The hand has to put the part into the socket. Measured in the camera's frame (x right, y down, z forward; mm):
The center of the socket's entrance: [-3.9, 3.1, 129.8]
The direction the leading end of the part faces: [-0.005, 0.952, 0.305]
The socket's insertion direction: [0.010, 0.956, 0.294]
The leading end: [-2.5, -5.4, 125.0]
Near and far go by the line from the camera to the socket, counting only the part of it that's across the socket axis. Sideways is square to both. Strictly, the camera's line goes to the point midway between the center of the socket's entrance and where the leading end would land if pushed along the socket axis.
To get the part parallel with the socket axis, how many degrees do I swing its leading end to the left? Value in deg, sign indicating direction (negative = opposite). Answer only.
-1

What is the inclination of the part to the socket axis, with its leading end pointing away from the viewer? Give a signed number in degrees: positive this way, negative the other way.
1

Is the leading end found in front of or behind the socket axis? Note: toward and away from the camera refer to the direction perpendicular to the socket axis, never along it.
in front

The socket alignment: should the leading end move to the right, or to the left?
left
